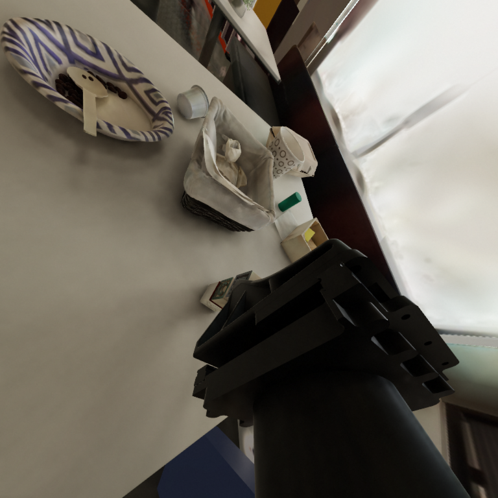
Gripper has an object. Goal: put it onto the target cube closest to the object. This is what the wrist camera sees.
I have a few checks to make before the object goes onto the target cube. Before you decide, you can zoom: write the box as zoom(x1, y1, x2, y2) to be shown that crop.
zoom(180, 250, 280, 350)
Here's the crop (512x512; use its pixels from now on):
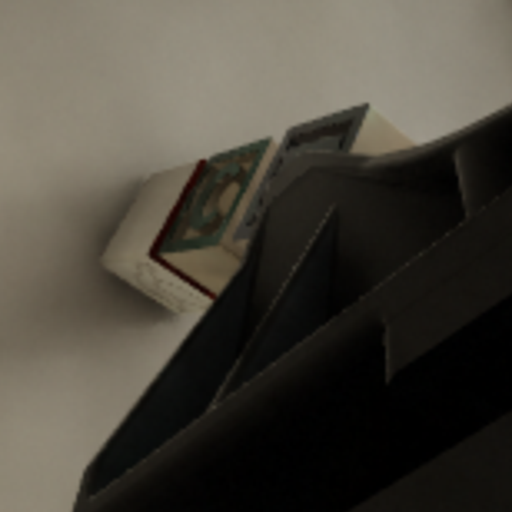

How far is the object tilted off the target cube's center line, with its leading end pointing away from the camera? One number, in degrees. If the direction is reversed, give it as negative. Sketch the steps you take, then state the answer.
If it were straight, the object would be seen about 37° from end-on
It's seen about 35° from end-on
Its tail end leans 37 - 35 = 2° closer to the camera, so its leading end points farther from the camera
=> 2

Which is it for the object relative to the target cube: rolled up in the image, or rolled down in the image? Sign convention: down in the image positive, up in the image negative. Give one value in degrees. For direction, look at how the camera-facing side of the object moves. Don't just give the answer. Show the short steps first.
Across its leading end, its midline runs from [283, 279] to [334, 164]
Matched to the target cube, that would run from [283, 279] to [333, 164]
So it's rolled about 1° up in the image
=> -1
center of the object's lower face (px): [310, 219]
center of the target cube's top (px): [292, 222]
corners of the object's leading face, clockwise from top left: [287, 127], [378, 200], [333, 315], [229, 241]
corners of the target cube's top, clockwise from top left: [272, 135], [357, 203], [313, 314], [216, 245]
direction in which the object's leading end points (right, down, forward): [-0.61, 0.33, 0.72]
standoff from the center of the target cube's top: 10.4 mm
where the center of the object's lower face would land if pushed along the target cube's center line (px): [284, 223]
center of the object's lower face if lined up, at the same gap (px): [318, 218]
